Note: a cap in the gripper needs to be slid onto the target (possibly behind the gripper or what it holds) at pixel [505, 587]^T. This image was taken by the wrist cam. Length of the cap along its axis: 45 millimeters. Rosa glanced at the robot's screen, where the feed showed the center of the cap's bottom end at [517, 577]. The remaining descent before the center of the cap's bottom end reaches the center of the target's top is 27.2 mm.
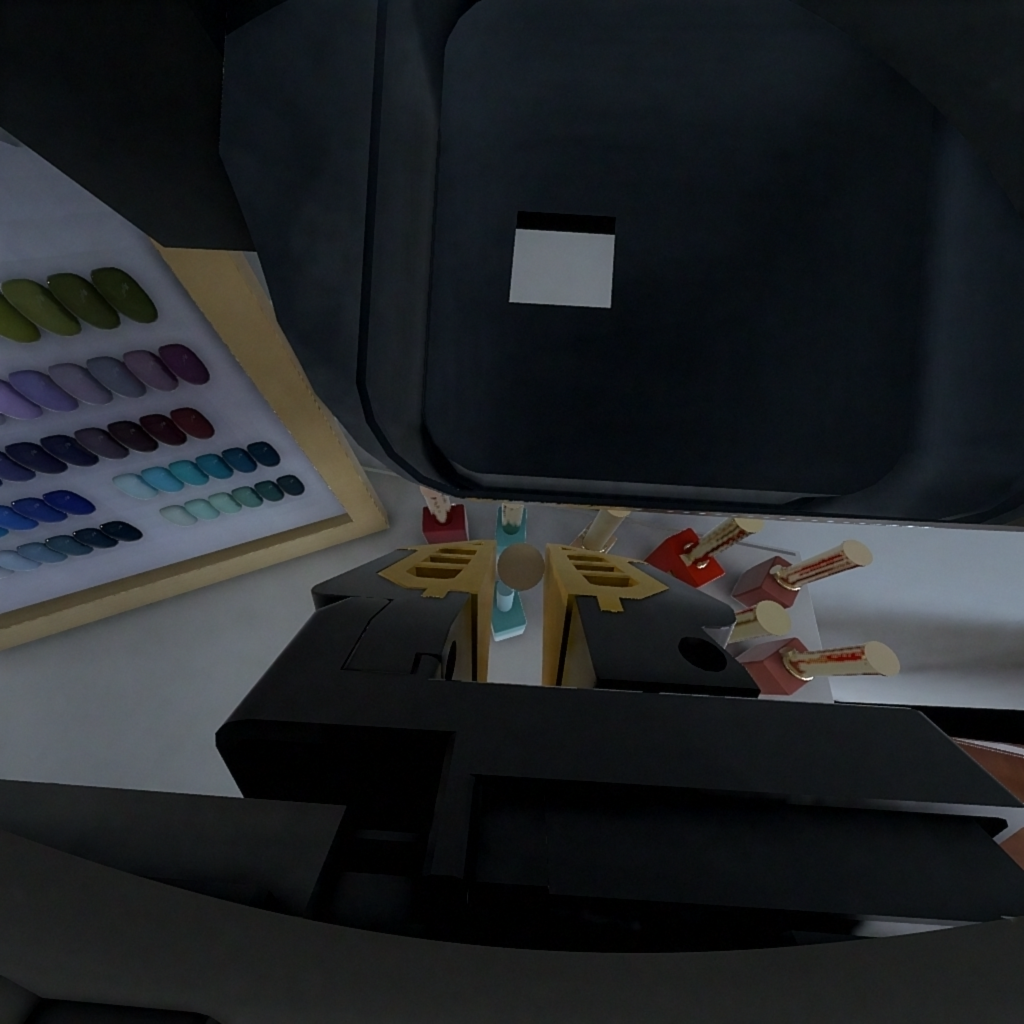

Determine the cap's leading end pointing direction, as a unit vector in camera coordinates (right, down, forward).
[-0.01, 0.27, 0.96]
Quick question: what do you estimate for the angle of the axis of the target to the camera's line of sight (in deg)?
15.3°
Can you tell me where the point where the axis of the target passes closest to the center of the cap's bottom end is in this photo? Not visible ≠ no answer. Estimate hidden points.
[506, 570]
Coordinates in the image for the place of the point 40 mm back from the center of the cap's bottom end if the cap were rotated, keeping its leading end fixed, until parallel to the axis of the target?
[524, 541]
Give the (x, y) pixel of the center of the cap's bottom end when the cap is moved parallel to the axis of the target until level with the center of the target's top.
[514, 593]
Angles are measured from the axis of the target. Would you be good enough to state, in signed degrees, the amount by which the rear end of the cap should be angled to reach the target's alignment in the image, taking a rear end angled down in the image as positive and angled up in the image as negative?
-12.6°
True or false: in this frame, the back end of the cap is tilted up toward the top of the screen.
False
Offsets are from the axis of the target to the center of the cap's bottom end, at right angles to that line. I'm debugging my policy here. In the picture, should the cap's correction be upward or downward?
Upward
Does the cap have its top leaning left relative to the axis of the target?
Yes
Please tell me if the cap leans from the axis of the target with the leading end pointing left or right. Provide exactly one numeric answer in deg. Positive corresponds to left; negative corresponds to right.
-1.7
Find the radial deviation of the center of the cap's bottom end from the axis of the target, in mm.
6 mm
